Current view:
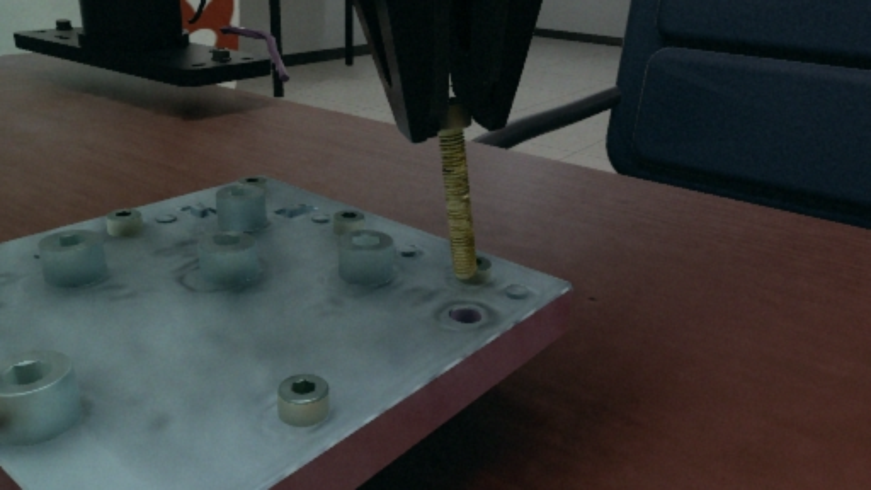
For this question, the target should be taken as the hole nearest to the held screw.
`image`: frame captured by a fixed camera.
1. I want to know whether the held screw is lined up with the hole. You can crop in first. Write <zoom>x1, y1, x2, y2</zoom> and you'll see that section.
<zoom>290, 130, 590, 430</zoom>
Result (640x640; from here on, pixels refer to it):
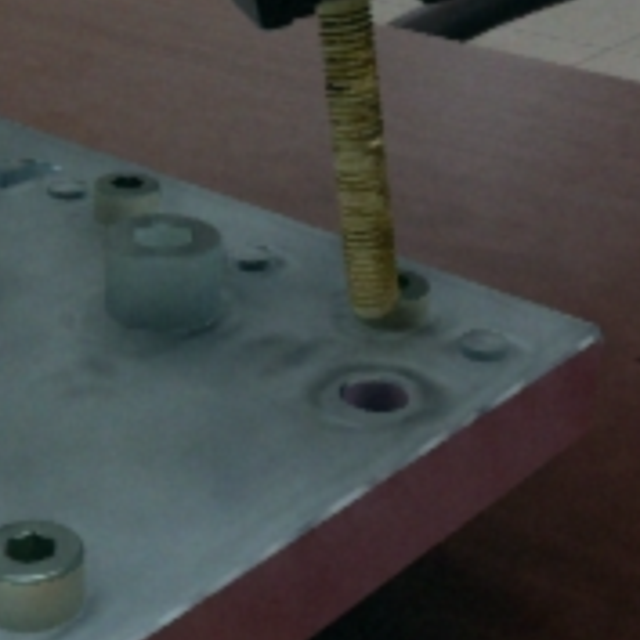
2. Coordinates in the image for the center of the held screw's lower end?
[375, 310]
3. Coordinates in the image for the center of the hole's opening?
[376, 393]
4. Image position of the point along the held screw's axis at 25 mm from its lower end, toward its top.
[348, 50]
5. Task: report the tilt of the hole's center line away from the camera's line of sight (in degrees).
61 deg
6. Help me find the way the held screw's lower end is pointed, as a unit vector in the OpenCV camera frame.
[0.11, 0.93, 0.34]
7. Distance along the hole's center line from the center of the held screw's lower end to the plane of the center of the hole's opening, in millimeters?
9.2 mm
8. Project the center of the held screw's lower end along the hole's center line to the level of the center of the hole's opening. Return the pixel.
[370, 396]
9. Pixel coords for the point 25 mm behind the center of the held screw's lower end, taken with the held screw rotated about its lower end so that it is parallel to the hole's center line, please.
[392, 53]
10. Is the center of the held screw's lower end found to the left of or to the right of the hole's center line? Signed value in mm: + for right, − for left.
-0.6
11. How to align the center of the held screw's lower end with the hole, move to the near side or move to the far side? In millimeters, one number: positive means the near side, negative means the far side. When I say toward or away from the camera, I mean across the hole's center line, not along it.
-0.6
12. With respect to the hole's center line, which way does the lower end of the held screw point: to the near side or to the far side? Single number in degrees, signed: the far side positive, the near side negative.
-2
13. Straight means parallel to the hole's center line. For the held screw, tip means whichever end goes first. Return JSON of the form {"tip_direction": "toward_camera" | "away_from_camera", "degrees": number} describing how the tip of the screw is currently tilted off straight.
{"tip_direction": "toward_camera", "degrees": 2}
